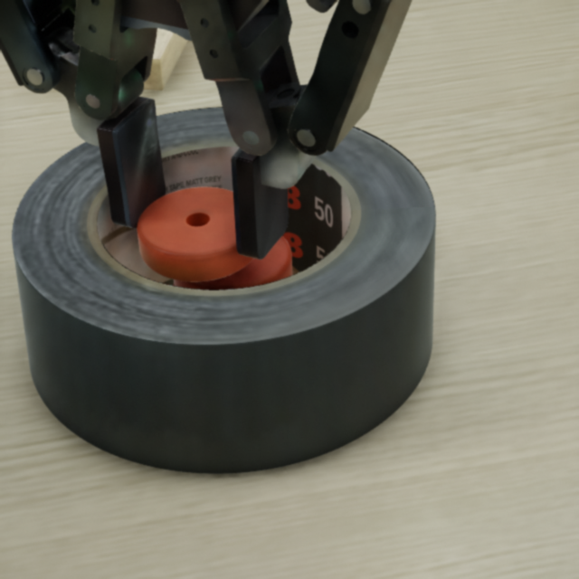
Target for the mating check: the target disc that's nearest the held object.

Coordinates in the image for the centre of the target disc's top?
(231, 252)
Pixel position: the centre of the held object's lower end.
(200, 247)
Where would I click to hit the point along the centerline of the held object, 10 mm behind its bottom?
(197, 220)
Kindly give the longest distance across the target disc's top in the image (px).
120 px
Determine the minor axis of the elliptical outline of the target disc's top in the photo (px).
69 px
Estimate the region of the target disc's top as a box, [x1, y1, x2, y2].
[172, 218, 291, 287]
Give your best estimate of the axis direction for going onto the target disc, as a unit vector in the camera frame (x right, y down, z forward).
[0.03, 0.80, 0.59]
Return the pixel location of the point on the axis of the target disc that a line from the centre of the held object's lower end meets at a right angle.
(230, 240)
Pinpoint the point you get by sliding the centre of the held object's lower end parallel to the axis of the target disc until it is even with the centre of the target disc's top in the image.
(201, 259)
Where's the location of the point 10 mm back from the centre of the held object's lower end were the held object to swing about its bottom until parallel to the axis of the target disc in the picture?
(198, 220)
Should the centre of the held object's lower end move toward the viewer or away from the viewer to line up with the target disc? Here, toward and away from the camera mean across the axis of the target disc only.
away
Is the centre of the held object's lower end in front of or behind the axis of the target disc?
in front
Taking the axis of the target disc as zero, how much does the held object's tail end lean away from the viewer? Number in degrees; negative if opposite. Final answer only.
-1.2
